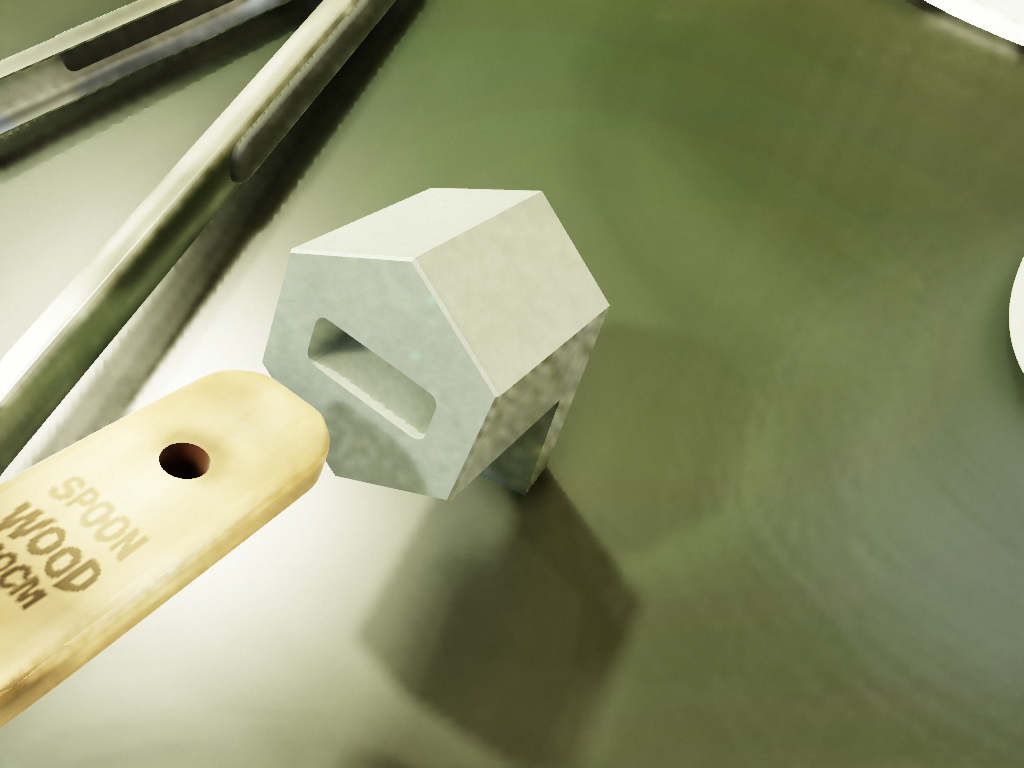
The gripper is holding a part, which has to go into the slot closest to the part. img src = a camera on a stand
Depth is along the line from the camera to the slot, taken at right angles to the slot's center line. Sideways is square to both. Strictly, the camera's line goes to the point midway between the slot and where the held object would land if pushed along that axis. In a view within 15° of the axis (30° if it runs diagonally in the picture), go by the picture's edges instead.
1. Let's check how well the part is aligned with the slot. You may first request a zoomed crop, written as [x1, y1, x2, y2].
[0, 130, 580, 710]
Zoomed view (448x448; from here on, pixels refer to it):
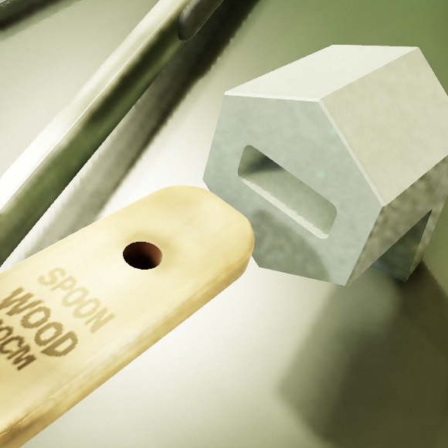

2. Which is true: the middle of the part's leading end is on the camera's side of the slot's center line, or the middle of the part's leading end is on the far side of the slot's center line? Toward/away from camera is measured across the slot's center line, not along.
far side

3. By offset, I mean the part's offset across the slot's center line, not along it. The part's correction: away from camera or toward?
Toward the camera.
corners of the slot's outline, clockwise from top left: (246, 141), (339, 208), (325, 242), (235, 176)
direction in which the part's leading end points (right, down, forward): [0.48, -0.41, 0.78]
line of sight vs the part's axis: 50 degrees
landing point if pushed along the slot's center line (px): (269, 188)
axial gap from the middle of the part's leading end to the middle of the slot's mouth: 12.7 mm
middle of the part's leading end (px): (227, 215)

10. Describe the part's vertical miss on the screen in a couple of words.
Too far up

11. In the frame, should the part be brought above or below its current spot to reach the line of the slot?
Below
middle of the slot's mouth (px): (285, 191)

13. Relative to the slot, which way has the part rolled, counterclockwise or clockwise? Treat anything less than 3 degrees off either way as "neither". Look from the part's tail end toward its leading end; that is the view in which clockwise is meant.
neither
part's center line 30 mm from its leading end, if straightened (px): (98, 296)
